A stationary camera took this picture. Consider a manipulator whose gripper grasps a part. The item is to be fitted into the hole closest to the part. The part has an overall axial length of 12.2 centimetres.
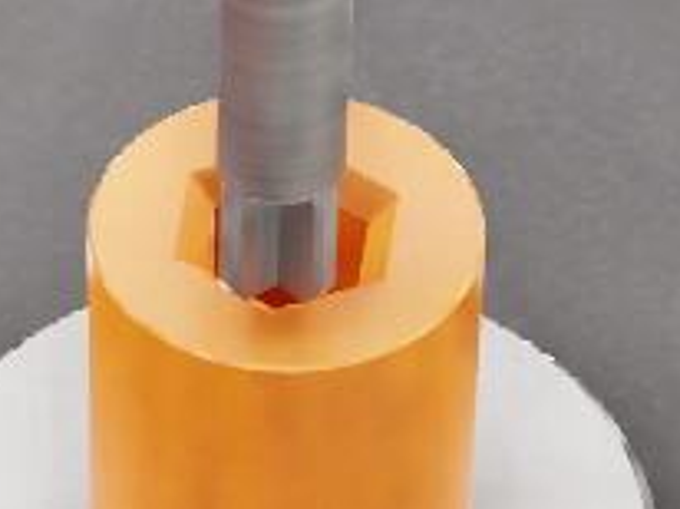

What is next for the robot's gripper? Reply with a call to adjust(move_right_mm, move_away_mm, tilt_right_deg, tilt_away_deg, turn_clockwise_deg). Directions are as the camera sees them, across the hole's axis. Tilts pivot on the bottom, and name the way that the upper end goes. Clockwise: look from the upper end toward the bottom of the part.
adjust(0.6, 7.0, 0, -6, 0)
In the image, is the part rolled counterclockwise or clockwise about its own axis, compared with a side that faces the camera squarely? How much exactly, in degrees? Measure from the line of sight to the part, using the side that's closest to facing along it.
0.5 degrees clockwise
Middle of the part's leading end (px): [277, 275]
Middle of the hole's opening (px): [286, 226]
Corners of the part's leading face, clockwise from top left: [224, 240], [332, 244], [330, 311], [221, 308]
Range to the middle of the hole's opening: 51.2 cm
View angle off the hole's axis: 45.2 degrees
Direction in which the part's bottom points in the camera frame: [-0.03, 0.79, 0.61]
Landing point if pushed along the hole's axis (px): [276, 296]
